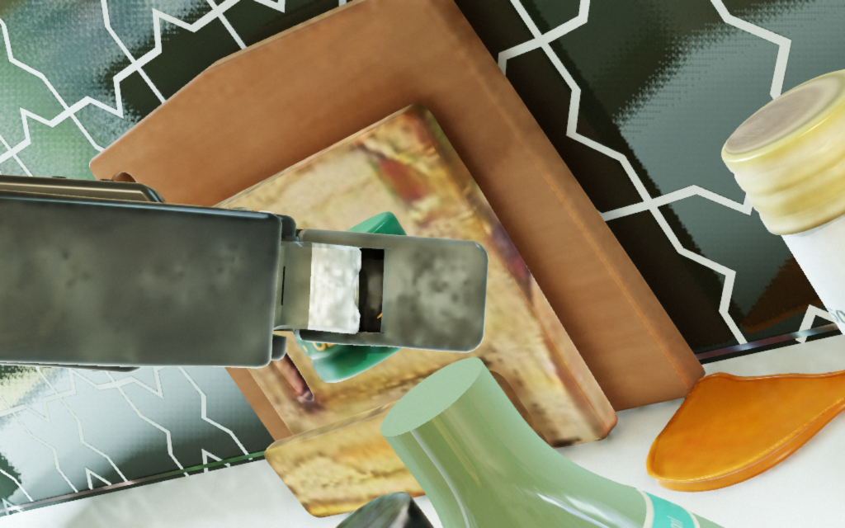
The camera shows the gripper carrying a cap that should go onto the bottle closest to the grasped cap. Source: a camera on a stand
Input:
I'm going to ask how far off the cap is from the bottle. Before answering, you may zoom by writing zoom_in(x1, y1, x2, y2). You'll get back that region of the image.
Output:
zoom_in(270, 220, 540, 490)
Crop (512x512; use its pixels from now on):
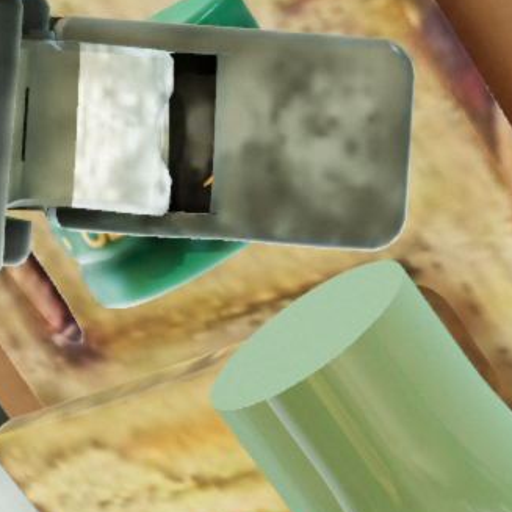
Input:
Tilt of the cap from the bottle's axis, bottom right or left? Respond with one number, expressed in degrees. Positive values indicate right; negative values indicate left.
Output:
-3
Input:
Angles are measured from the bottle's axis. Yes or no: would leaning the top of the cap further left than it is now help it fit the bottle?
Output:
yes
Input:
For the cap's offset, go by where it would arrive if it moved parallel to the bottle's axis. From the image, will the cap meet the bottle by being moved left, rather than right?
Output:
No
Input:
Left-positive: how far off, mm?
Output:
0.9 mm
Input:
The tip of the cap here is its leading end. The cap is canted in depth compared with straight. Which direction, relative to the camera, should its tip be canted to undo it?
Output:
Away from the camera
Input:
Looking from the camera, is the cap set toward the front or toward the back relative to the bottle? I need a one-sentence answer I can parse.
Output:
It is set toward the back.
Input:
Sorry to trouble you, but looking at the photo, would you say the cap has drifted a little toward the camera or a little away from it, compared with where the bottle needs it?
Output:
away
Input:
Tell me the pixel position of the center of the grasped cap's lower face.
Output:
[222, 234]
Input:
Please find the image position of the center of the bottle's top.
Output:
[305, 333]
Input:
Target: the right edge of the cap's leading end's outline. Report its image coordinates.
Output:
[341, 156]
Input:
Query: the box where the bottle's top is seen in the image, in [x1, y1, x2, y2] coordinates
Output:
[210, 260, 402, 411]
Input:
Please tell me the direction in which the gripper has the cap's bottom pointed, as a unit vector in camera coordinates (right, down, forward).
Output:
[0.53, 0.84, 0.14]
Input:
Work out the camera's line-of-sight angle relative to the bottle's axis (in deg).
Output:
73
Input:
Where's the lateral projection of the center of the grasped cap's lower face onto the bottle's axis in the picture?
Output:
[242, 246]
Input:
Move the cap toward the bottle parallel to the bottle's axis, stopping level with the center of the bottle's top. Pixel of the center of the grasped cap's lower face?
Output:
[284, 319]
